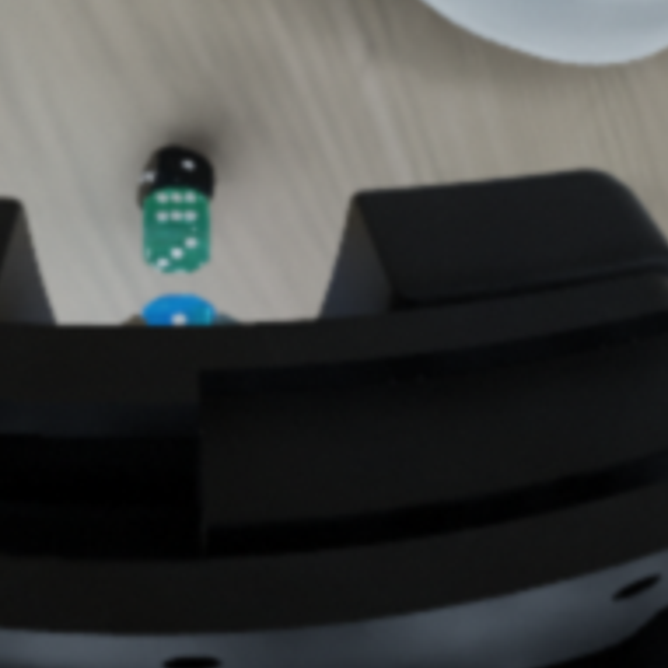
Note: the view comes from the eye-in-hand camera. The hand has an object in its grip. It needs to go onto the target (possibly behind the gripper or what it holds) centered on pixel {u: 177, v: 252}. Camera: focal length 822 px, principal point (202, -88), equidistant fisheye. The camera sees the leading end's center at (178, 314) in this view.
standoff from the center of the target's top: 0.0145 m
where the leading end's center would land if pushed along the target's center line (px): (176, 264)
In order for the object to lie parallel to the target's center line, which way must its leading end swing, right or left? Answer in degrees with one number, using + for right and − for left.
0
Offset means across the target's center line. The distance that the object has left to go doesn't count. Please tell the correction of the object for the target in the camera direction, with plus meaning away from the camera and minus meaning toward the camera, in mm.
-3.4 mm
